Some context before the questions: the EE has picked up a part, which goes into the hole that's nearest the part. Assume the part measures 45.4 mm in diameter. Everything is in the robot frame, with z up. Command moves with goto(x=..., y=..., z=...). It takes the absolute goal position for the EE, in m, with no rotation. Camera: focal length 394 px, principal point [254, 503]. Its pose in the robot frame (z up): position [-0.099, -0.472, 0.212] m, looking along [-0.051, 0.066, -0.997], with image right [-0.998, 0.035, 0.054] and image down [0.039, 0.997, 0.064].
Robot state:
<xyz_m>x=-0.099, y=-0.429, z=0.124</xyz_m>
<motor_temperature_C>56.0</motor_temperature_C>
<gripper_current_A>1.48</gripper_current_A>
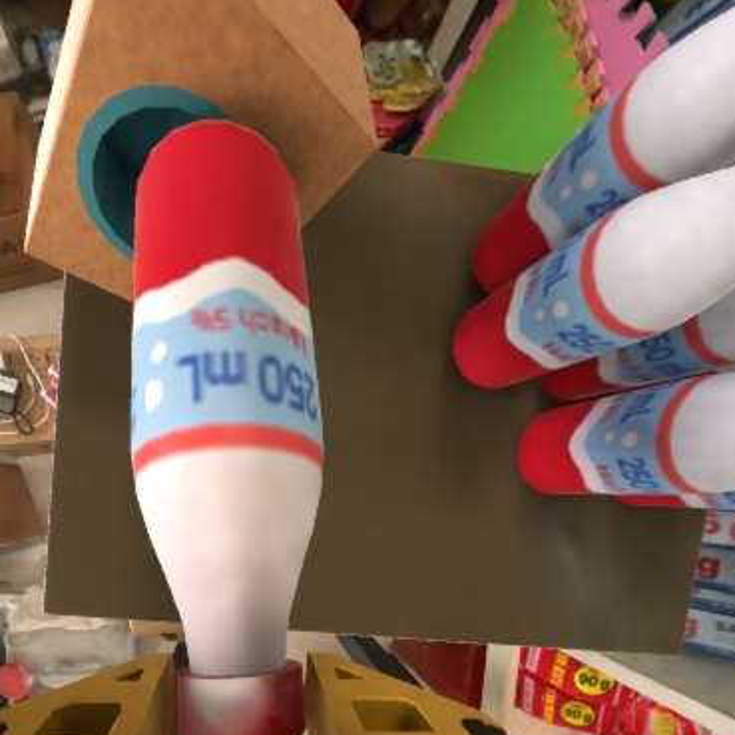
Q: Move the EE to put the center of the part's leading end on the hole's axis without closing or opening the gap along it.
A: goto(x=-0.086, y=-0.427, z=0.119)
